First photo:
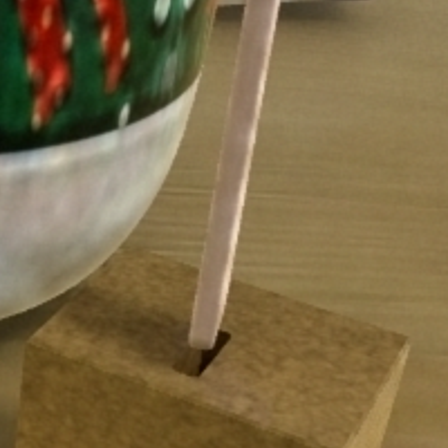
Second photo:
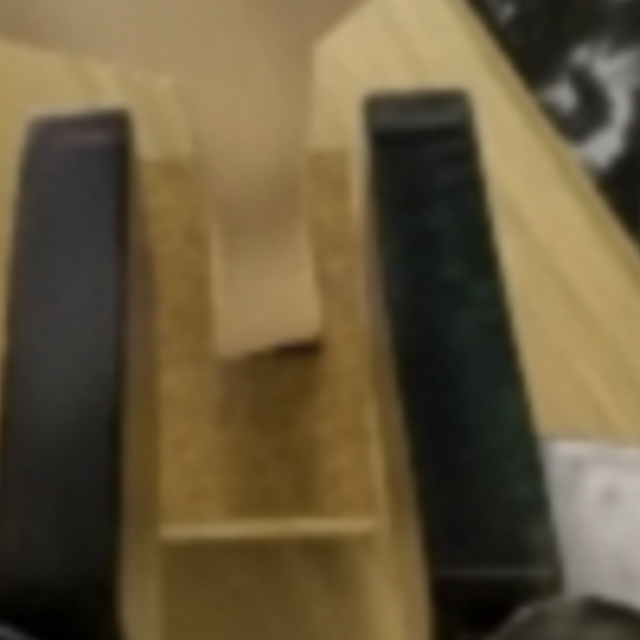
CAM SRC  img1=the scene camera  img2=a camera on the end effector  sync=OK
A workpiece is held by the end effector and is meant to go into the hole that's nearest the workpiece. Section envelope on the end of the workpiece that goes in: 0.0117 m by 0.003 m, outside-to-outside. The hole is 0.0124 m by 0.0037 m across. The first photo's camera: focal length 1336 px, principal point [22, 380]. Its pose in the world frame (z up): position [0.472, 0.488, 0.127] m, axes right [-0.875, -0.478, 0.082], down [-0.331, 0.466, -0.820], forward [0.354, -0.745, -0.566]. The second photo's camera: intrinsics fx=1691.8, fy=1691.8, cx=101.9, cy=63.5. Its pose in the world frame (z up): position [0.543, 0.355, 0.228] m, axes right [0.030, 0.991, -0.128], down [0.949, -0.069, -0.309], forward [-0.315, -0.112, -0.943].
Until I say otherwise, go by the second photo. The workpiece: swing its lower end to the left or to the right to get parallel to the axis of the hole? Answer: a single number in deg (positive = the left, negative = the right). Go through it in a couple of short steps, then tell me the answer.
Lower end at [269, 335]
50 mm back along its center line: [260, 244]
If it were straight, that would be at [248, 241]
The difference has a component of 11.9 px to the right
At about 12.0 px/mm, that's 11.9 / 12.0 = 1.0 mm
Its tail end leans asin(1.0 / 50) = 1° that way, so its lower end points to the left
Answer: -1
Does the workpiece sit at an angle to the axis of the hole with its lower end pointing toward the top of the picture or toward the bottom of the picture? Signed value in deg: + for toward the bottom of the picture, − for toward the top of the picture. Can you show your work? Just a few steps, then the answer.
Lower end at [269, 335]
50 mm back along its center line: [260, 244]
If it were straight, that would be at [248, 241]
The difference has a component of 3.9 px toward the bottom of the picture
At about 11.77 px/mm, that's 3.9 / 11.77 = 0.3 mm
Its tail end leans asin(0.3 / 50) = 0° that way
Answer: 0
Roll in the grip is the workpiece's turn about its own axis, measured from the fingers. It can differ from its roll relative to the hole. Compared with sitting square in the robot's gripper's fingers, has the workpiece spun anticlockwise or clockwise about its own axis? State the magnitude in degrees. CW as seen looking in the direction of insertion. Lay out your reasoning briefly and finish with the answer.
Across its lower end, its midline runs from [222, 348] to [315, 322]
Square in the fingers, that would run from [220, 337] to [317, 333]
So it's rolled about 13° anticlockwise
Answer: 13° anticlockwise
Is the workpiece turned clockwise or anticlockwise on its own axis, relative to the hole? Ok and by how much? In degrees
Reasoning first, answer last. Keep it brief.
Across its lower end, its midline runs from [222, 348] to [315, 322]
Matched to the hole, that would run from [220, 337] to [317, 333]
So it's rolled about 13° anticlockwise
Answer: 13° anticlockwise
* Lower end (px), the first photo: [205, 333]
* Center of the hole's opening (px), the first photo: [202, 351]
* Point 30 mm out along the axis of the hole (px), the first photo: [244, 131]
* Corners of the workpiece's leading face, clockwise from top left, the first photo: [200, 309], [223, 314], [209, 359], [185, 353]
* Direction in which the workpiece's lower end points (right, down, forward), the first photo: [-0.07, 0.81, 0.58]
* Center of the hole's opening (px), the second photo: [269, 338]
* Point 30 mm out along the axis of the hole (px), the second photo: [258, 289]
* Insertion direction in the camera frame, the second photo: [0.13, 0.31, 0.94]
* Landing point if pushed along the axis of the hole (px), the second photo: [269, 339]
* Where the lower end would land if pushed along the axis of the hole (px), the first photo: [201, 351]
